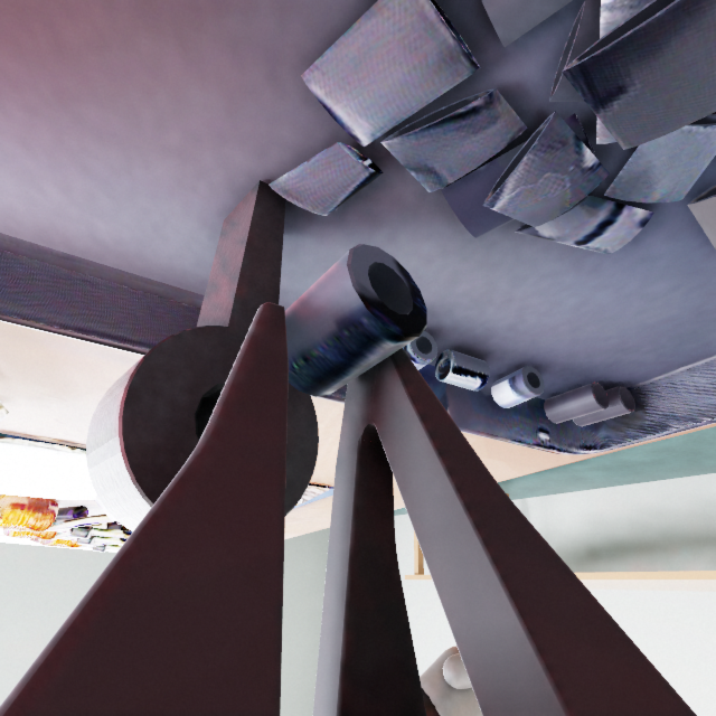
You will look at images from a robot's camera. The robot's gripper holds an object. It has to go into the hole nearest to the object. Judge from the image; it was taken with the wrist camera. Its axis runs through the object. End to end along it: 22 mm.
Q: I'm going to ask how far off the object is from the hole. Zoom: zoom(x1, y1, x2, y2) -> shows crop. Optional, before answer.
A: zoom(100, 250, 450, 600)
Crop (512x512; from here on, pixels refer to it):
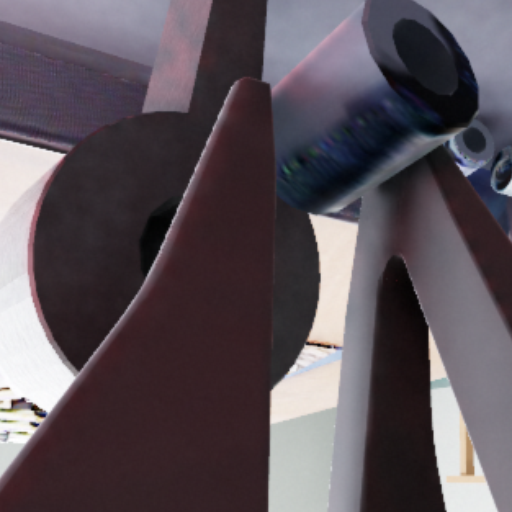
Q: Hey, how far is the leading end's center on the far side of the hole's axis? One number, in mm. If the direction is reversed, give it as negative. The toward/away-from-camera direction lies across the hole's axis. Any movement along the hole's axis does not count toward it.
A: -1
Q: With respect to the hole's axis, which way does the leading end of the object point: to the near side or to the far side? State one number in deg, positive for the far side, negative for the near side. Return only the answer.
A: -3
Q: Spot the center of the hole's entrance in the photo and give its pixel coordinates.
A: [199, 255]
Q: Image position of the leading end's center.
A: [301, 155]
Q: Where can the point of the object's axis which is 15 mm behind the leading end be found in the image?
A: [381, 90]
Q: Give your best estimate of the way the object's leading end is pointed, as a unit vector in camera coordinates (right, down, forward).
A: [-0.64, 0.46, 0.62]
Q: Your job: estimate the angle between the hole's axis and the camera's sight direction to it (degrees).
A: 31
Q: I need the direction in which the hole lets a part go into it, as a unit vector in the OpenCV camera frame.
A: [-0.68, 0.32, 0.66]
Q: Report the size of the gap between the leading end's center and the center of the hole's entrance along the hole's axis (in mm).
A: 31
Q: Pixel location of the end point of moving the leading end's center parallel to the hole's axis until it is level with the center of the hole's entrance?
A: [179, 221]
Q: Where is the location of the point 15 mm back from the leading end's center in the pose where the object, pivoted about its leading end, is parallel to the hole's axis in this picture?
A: [386, 109]
